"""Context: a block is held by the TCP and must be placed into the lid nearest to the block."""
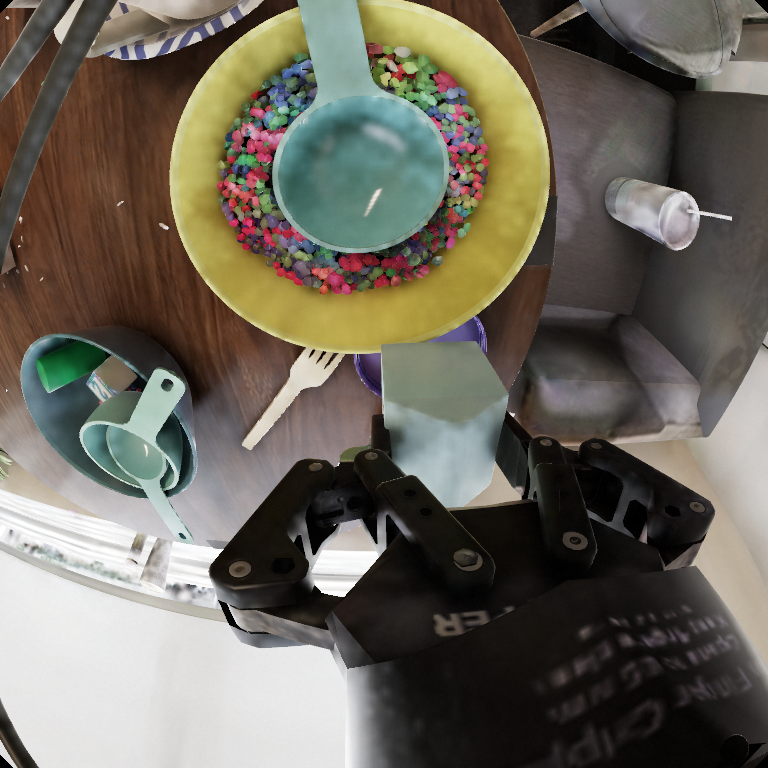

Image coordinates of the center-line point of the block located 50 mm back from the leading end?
[443, 440]
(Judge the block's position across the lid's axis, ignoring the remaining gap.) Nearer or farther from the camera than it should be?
nearer
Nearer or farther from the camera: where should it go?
farther
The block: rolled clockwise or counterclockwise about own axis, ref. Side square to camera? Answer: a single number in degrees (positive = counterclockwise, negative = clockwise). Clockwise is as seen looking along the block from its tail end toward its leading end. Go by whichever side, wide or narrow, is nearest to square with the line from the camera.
-16
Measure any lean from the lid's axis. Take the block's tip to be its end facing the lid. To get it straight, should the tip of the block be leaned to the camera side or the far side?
Lean it 7° to the camera side.
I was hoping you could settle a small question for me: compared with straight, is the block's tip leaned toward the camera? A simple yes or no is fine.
No
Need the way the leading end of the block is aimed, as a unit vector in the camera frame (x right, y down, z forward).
[-0.04, -0.49, 0.87]
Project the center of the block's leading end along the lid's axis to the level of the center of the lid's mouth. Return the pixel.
[417, 335]
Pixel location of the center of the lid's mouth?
[421, 355]
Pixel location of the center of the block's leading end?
[427, 384]
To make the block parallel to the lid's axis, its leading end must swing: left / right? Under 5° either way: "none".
none
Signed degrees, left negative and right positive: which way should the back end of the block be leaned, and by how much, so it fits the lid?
-2°
